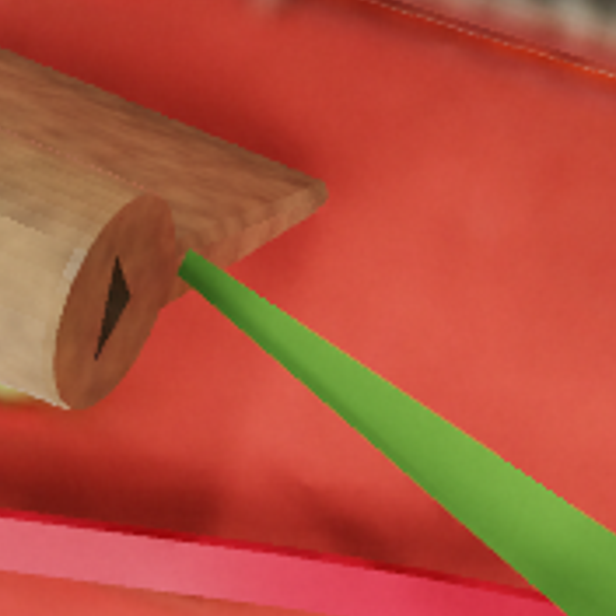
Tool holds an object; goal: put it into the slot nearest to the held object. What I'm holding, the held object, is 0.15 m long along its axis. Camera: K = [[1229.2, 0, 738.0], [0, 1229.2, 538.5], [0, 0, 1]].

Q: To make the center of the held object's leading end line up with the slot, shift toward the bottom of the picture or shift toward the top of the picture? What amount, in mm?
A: 4.3 mm down
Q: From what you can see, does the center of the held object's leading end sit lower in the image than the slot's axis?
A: no
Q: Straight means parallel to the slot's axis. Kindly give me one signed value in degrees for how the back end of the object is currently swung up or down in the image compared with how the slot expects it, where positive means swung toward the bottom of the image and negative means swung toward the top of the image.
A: +15°
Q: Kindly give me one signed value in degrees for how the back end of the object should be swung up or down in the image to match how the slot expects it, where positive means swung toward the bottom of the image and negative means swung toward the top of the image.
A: -15°
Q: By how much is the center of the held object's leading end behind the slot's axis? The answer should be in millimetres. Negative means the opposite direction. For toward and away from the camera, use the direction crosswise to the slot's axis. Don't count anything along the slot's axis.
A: 2.2
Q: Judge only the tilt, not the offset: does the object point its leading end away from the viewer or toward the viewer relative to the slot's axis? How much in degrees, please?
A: 7 deg away
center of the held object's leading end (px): (184, 260)
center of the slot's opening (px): (118, 303)
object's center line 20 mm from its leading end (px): (423, 441)
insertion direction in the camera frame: [-0.92, -0.37, -0.14]
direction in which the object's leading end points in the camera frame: [-0.80, -0.61, -0.01]
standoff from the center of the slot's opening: 2.1 mm
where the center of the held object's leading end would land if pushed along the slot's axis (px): (154, 248)
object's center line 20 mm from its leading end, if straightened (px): (468, 376)
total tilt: 17 deg
